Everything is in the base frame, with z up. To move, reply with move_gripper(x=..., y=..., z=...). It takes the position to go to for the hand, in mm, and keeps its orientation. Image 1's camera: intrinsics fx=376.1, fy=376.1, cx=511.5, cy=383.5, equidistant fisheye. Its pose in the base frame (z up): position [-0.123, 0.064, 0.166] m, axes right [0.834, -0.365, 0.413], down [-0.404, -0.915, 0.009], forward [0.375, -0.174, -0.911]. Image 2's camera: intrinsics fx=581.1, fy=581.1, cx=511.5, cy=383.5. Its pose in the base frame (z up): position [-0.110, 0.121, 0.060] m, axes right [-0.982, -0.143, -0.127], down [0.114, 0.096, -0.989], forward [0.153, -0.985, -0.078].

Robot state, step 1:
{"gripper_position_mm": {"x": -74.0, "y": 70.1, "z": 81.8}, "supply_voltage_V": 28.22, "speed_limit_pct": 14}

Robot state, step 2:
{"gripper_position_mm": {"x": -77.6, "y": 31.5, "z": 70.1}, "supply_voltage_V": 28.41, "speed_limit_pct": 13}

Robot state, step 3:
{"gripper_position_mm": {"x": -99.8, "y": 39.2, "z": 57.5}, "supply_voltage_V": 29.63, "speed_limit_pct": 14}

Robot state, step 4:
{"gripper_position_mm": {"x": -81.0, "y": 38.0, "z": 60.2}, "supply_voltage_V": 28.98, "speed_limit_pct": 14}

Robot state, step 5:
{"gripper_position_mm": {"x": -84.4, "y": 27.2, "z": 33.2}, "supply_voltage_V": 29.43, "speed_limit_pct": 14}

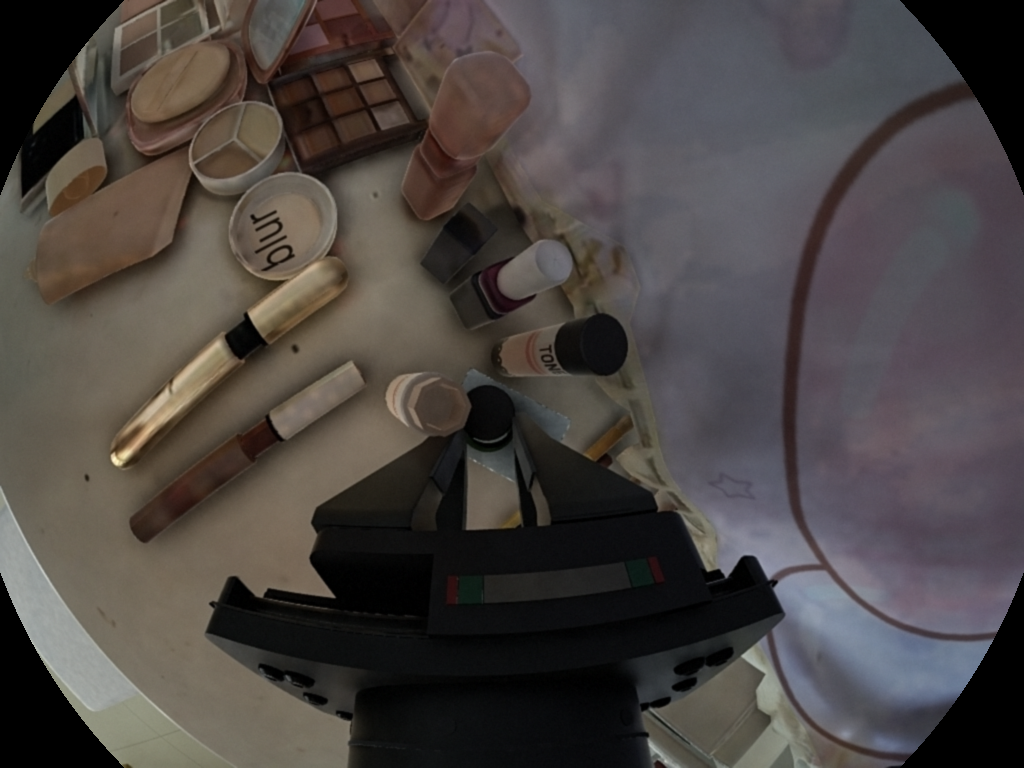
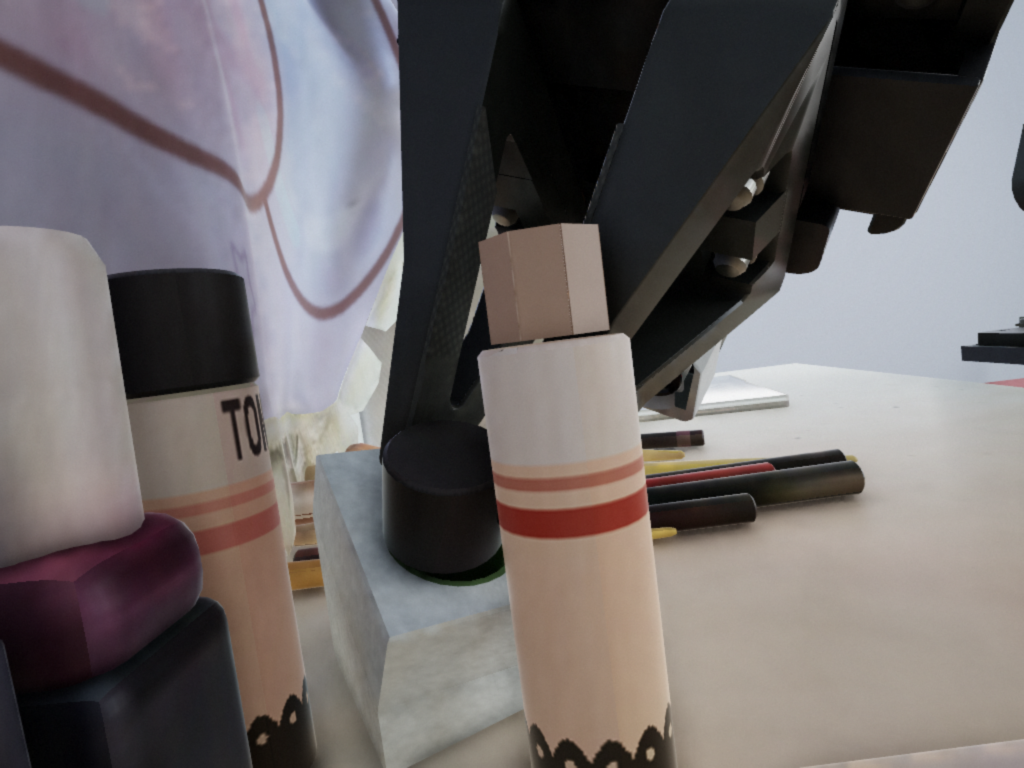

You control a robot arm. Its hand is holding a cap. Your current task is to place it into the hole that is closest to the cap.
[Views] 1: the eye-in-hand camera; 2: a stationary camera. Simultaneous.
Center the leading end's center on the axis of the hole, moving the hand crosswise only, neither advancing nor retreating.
move_gripper(x=-85.8, y=25.4, z=33.2)
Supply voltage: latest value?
29.43 V
